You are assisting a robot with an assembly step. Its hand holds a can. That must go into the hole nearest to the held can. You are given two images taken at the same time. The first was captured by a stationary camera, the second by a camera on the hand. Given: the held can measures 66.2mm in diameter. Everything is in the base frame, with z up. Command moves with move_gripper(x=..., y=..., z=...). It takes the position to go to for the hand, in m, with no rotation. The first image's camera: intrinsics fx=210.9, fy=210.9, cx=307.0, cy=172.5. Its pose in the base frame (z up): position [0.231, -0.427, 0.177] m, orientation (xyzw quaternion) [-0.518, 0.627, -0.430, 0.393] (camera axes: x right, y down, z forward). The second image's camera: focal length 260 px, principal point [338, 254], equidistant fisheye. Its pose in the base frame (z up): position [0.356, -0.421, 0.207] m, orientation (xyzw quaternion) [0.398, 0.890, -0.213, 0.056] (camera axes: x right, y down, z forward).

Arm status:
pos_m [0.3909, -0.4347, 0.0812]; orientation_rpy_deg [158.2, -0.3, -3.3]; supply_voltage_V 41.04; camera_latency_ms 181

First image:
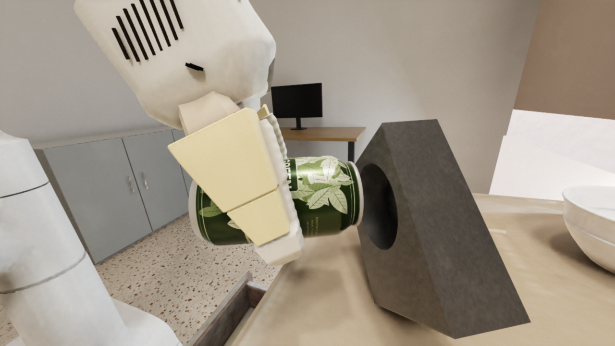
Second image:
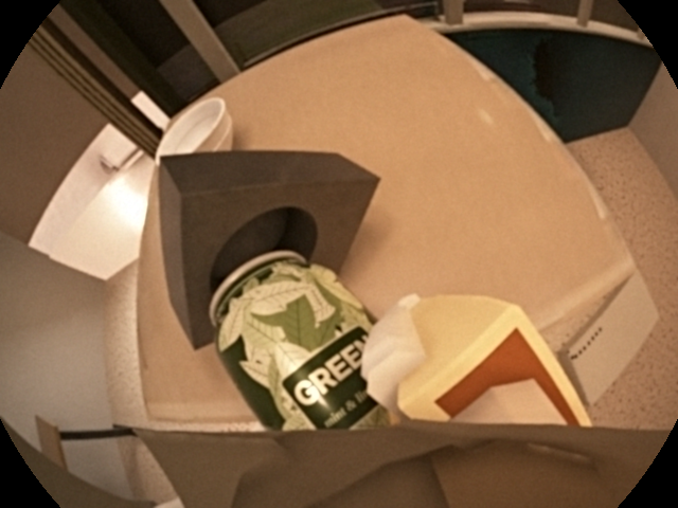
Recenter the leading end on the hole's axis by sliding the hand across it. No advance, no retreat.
move_gripper(x=0.3790, y=-0.4347, z=0.0739)
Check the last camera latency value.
181 ms
